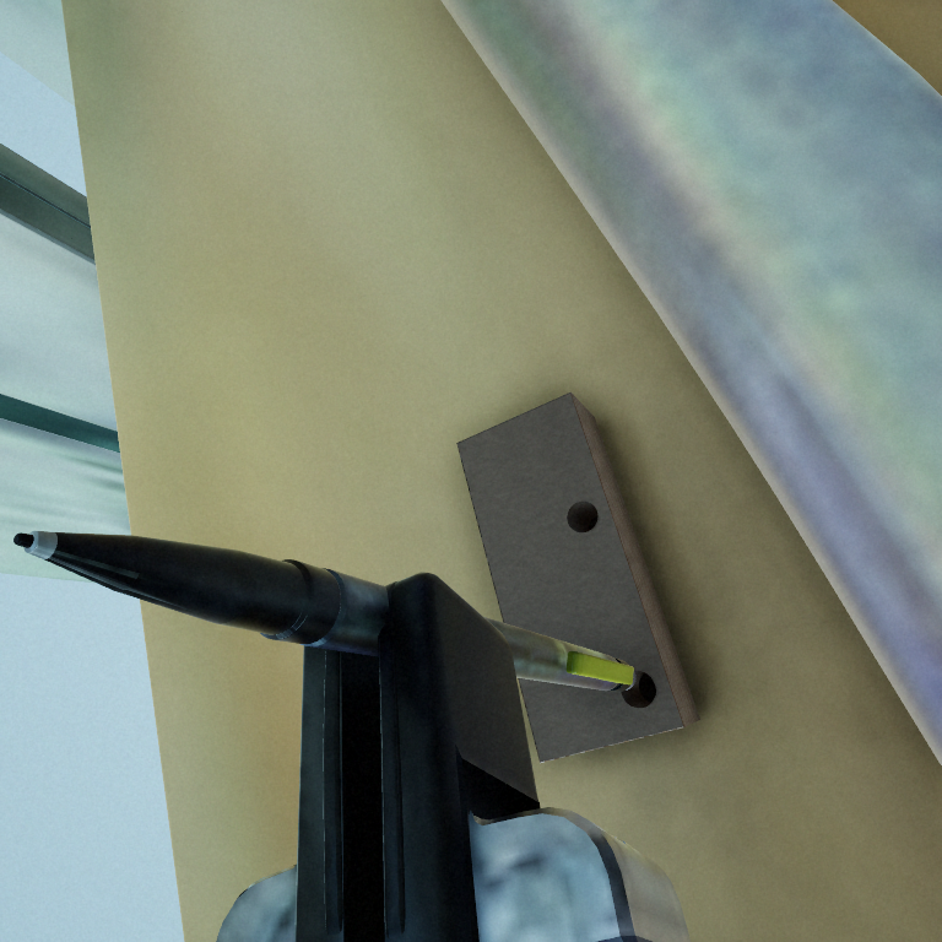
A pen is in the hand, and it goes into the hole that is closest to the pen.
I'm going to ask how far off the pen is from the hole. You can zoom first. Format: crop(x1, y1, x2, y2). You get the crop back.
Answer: crop(570, 620, 700, 750)
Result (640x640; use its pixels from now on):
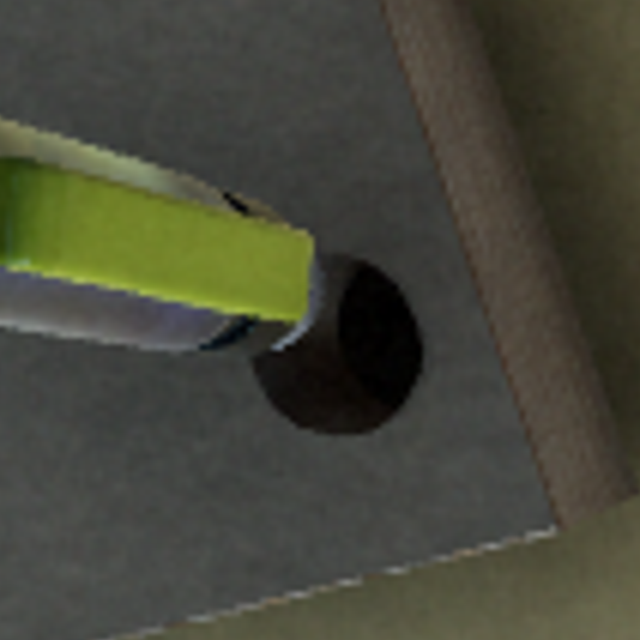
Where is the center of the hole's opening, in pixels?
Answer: x=332, y=344
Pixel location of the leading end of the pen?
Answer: x=262, y=283
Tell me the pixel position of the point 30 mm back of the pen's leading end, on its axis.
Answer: x=75, y=240
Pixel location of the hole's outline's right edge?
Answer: x=422, y=345
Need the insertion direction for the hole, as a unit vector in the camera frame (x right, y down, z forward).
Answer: [0.44, 0.24, 0.86]
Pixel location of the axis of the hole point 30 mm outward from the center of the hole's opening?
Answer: x=173, y=370
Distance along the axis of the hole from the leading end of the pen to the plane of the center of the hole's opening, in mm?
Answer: Can't tell exactly from nearly end-on: about 0 to 19 mm. A look from the side would help.
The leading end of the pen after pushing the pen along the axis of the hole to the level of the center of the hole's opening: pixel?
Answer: x=303, y=279
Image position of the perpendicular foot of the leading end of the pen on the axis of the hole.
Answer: x=293, y=350
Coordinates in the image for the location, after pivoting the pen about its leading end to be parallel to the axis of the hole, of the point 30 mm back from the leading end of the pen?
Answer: x=83, y=300
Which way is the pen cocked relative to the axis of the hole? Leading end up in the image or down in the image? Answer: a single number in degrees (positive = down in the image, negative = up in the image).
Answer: 5
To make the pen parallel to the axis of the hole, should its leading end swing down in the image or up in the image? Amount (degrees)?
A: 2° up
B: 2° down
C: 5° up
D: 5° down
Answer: C
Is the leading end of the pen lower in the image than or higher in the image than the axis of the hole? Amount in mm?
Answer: higher, 3 mm
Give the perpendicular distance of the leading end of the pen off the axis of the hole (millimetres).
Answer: 3 mm
